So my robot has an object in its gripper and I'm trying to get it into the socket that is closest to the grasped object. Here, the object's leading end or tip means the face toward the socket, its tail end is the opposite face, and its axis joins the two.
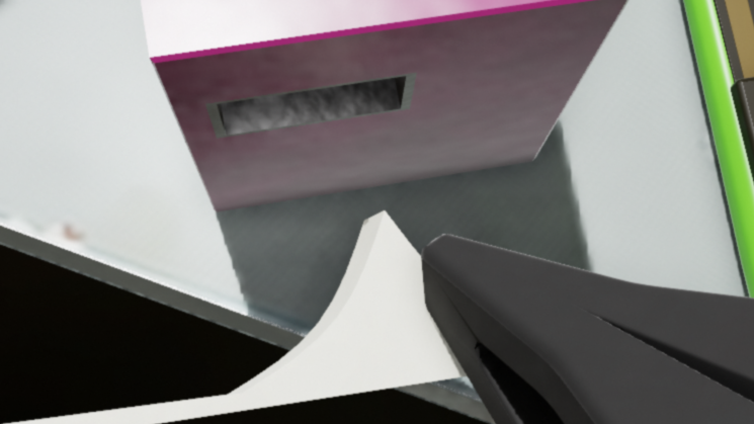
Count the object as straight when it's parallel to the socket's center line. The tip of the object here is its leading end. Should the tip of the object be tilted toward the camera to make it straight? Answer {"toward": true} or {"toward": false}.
{"toward": false}
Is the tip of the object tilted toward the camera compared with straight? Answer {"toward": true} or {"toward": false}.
{"toward": true}
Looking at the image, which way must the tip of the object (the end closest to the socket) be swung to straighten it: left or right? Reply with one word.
left
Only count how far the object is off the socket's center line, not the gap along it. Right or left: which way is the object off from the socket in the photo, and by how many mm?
Right, 6 mm
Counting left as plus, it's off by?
-6 mm
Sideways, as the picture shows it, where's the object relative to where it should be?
Too far right
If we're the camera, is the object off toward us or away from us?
away from us
